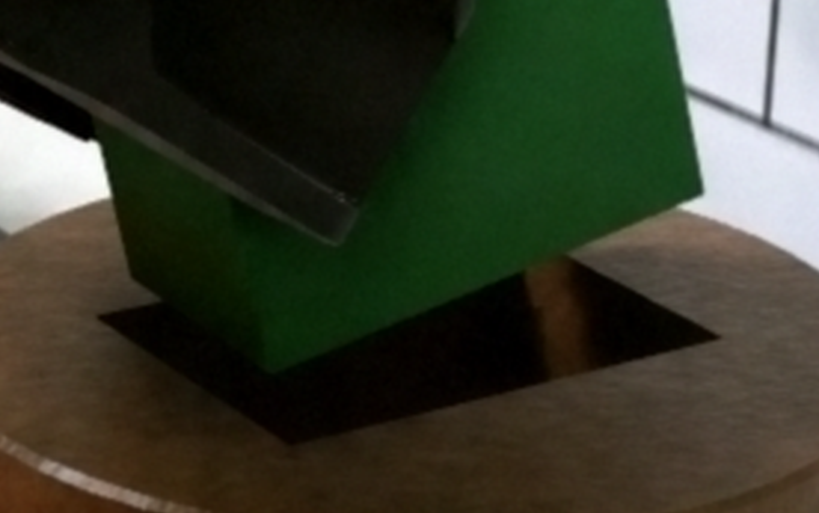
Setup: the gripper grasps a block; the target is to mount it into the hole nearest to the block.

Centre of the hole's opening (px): (409, 327)
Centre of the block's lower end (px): (415, 237)
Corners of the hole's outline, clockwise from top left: (93, 316), (511, 226), (724, 338), (290, 446)
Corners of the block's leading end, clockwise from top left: (129, 279), (541, 116), (707, 195), (271, 376)
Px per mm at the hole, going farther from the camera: 4.8
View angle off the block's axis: 67°
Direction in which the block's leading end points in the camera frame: [0.19, 0.94, 0.29]
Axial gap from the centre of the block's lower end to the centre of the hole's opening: 7.4 mm
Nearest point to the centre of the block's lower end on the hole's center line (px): (413, 239)
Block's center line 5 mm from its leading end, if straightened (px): (417, 177)
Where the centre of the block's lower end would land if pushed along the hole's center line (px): (411, 325)
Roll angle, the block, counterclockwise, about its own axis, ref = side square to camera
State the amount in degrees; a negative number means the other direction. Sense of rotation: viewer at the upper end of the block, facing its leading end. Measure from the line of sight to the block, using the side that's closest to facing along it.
23
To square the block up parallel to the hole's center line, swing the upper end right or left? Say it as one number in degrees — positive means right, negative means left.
13
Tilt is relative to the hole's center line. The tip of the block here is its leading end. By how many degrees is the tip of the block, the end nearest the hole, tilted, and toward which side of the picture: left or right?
13° to the right
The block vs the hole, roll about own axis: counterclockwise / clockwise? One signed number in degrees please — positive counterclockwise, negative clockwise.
-7
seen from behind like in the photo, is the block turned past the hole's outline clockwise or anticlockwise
clockwise
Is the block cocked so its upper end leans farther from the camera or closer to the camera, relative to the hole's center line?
Closer
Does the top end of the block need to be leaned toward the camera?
No
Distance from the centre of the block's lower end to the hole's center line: 0.4 mm
